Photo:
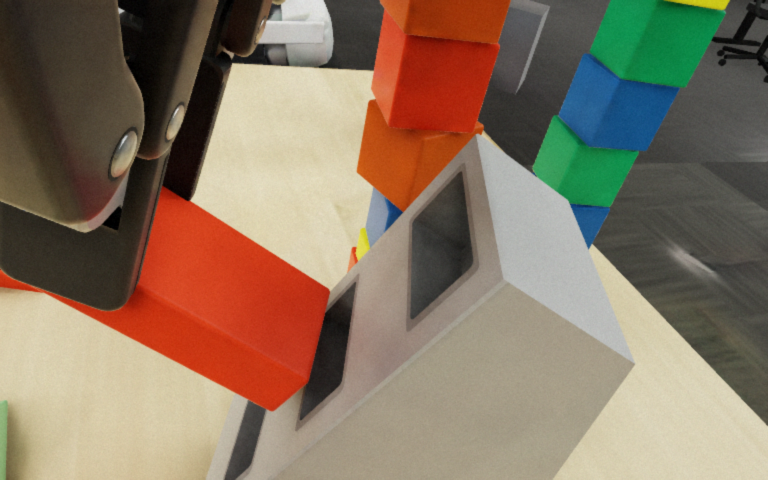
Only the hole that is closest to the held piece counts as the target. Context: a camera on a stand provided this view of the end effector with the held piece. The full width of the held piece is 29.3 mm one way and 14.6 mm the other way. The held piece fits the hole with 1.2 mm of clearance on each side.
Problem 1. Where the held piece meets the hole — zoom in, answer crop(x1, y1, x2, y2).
crop(100, 180, 400, 480)
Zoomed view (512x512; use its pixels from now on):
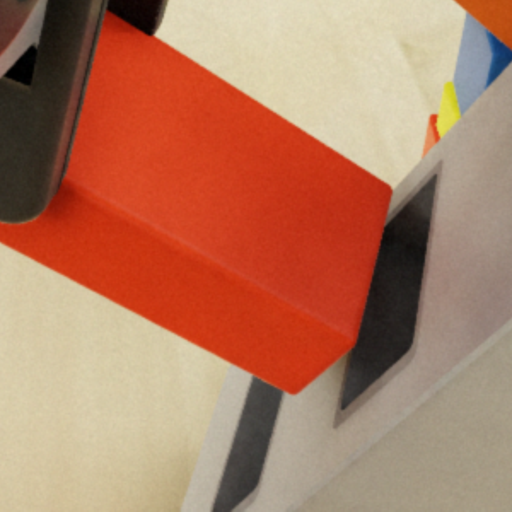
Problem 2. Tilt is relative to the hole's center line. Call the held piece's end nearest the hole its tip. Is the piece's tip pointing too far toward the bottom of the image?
Yes
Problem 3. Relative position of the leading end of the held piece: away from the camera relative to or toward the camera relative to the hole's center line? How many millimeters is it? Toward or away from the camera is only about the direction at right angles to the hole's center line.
Away, 3 mm
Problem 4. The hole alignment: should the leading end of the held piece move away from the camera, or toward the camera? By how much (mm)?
Toward, 3 mm
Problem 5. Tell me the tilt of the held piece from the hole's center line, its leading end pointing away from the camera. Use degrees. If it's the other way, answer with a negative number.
1
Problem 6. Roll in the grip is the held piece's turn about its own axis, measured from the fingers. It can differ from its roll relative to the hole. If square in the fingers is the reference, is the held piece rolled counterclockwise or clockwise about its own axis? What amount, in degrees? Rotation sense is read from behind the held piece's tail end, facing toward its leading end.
Counterclockwise, 1°
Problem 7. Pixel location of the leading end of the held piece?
[349, 286]
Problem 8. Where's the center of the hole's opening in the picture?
[391, 284]
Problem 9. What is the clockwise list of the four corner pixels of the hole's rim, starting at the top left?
[437, 170], [412, 347], [339, 413], [376, 235]
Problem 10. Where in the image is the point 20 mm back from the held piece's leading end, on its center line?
[221, 212]
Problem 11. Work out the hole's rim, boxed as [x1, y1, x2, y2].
[339, 170, 437, 413]
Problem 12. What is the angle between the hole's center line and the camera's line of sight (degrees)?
71°
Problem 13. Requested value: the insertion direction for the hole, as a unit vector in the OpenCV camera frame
[0.81, 0.50, 0.32]
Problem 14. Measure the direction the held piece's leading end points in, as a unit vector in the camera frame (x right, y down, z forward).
[0.78, 0.54, 0.32]
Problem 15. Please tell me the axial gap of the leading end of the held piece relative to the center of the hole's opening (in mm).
4 mm
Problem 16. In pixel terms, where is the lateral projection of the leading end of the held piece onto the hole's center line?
[364, 270]
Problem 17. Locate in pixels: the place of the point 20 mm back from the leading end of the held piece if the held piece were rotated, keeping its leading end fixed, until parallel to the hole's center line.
[217, 219]
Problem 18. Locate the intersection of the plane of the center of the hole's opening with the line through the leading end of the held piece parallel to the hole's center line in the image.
[375, 300]
